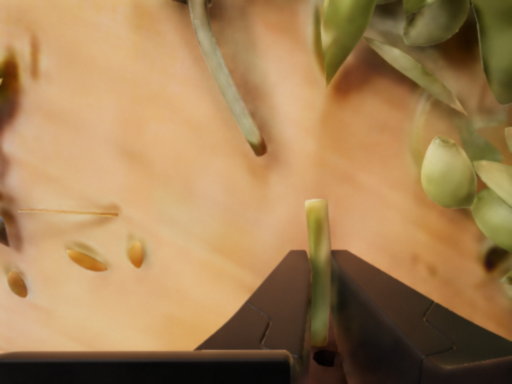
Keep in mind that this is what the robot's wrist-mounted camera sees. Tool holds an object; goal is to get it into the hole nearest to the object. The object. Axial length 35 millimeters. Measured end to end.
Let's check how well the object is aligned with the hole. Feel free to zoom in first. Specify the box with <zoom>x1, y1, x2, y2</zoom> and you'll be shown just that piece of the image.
<zoom>250, 214, 420, 384</zoom>
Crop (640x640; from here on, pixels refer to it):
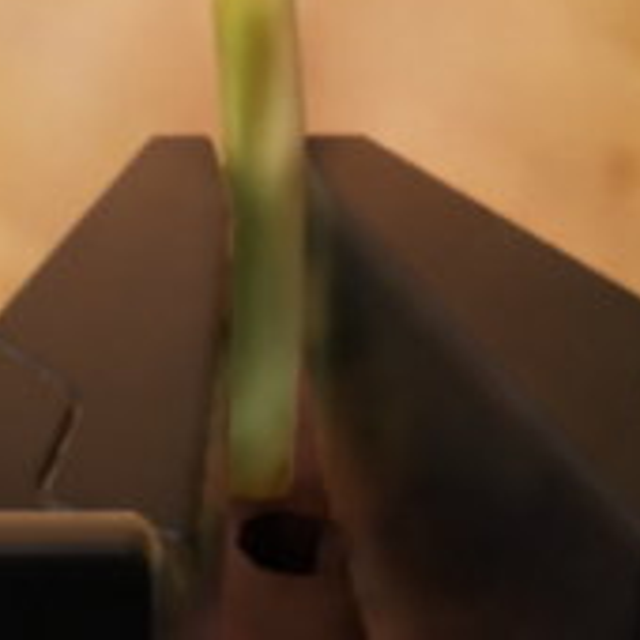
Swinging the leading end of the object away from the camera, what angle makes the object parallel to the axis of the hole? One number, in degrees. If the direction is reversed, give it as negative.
11.3
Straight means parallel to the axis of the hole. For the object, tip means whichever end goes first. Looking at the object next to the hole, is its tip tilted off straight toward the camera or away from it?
Its tip is tilted off toward the camera.
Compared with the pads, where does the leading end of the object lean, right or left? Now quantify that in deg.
Left, 0.2°
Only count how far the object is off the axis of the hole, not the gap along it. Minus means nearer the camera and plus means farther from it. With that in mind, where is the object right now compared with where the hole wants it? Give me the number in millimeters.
+2.9 mm
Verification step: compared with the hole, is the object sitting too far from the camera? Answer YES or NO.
YES
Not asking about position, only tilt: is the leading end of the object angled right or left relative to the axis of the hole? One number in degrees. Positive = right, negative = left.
5.6
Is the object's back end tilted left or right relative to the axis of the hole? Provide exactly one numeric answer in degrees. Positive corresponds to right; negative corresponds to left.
-5.6
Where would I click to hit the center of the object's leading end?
(251, 484)
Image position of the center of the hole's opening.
(290, 542)
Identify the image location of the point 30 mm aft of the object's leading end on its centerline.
(251, 19)
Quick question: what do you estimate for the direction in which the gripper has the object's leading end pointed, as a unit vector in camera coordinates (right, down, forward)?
[0.01, 1.00, 0.09]
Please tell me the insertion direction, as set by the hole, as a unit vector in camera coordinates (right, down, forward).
[-0.04, 0.95, 0.30]
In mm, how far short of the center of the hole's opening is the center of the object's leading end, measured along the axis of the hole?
1.7 mm
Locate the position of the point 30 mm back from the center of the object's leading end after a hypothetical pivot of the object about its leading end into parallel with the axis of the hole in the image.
(295, 48)
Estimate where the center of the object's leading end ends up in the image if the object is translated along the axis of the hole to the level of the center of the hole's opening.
(249, 506)
